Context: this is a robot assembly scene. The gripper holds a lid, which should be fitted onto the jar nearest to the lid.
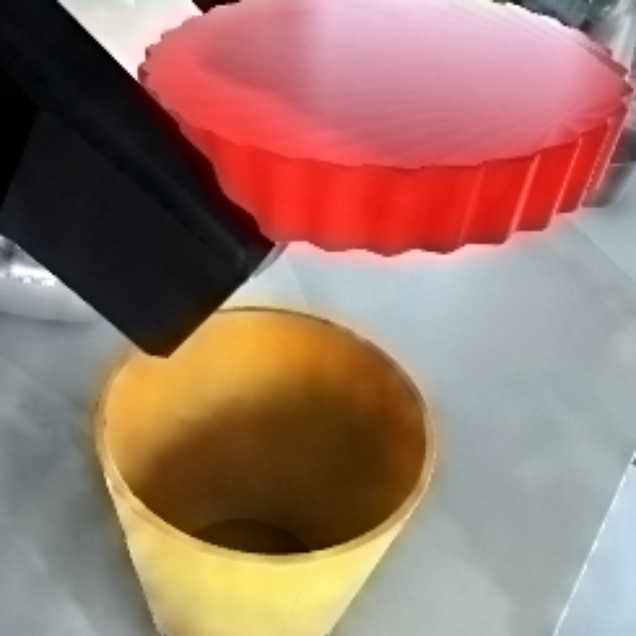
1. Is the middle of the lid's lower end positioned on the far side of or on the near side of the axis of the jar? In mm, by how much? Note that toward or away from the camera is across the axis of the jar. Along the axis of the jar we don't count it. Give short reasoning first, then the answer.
Leading end at (368, 133), jar at (268, 413)
Gap along the axis ≈ 29.3 mm
Pushed straight on, it lands at (327, 331)
Its miss has a component of 90.1 px to the far side
Scale that way ≈ 4.93 px/mm
Offset = 90.1 / 4.93 = 18.3 mm
Final answer: 18.3 mm to the far side
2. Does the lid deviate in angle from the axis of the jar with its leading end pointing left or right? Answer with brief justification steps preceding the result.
Leading end at (368, 133)
10 mm back along its center line: (380, 30)
If it were straight, that would be at (389, 32)
The difference has a component of 8.7 px left
At about 9.92 px/mm, that's 8.7 / 9.92 = 0.9 mm
Its upper end leans asin(0.9 / 10) = 5° that way, so its leading end points right
Final answer: right
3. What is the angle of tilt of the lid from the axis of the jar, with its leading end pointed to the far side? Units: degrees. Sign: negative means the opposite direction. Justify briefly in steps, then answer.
Leading end at (368, 133)
10 mm back along its center line: (380, 30)
If it were straight, that would be at (389, 32)
The difference has a component of 0.5 px to the far side
At about 3.55 px/mm, that's 0.5 / 3.55 = 0.1 mm
Its upper end leans asin(0.1 / 10) = 1° that way, so its leading end points to the near side
Final answer: -1
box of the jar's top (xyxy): [93, 303, 434, 566]
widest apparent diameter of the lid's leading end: 456 px
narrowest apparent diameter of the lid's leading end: 205 px
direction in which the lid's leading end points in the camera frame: [0.01, 0.64, 0.77]
